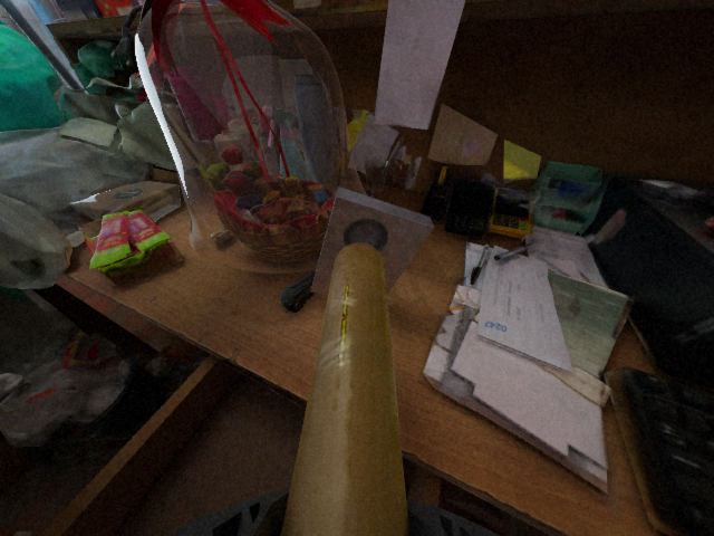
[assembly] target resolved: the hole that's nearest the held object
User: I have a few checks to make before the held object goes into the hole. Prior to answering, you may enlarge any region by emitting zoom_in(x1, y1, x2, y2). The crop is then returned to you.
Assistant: zoom_in(160, 156, 540, 536)
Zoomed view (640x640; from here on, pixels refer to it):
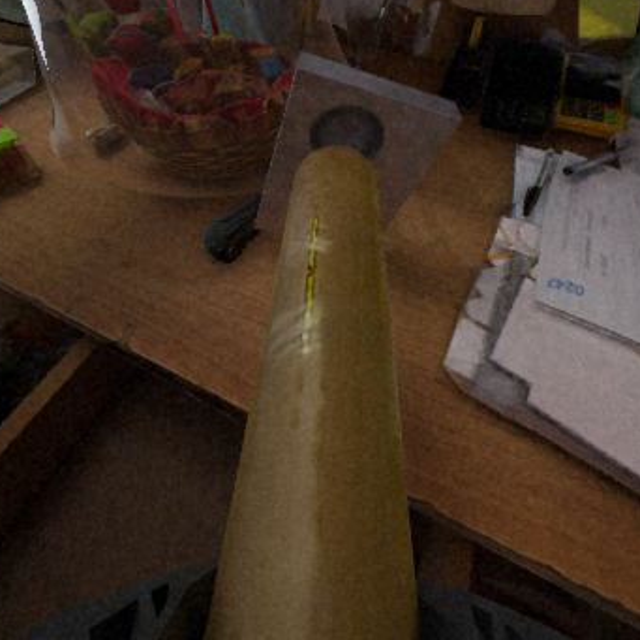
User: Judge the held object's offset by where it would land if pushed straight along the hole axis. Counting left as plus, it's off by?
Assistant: 5 mm
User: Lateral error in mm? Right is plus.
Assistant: -5 mm
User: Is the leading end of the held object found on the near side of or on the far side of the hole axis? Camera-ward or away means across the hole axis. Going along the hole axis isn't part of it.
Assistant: near side
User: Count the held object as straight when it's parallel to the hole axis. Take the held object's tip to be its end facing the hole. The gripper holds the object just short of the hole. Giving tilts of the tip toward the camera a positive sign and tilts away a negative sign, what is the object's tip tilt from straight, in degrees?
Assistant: -4°
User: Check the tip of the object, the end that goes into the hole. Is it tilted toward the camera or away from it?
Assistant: Away from it
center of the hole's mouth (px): (346, 138)
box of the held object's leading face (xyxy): [298, 146, 374, 206]
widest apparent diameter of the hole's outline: 75 px
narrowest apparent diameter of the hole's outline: 61 px
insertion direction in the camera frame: [0.03, -0.70, 0.72]
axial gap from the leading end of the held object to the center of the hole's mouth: 43 mm
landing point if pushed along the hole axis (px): (338, 130)
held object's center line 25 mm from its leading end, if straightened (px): (335, 213)
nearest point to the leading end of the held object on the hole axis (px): (346, 186)
